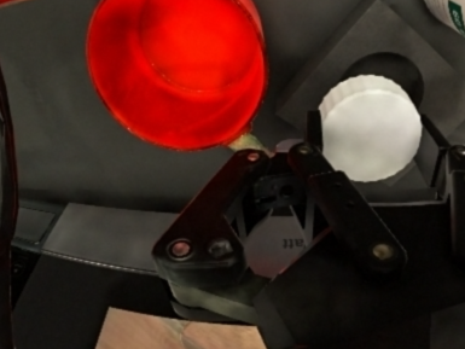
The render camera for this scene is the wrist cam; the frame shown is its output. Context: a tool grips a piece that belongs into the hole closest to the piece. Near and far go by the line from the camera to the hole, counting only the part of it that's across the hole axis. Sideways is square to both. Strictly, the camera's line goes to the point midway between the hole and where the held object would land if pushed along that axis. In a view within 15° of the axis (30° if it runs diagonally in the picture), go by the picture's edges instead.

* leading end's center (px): (365, 121)
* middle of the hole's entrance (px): (381, 94)
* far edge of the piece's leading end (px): (380, 159)
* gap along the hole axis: 21.7 mm
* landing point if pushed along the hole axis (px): (358, 101)
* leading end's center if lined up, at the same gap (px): (390, 114)
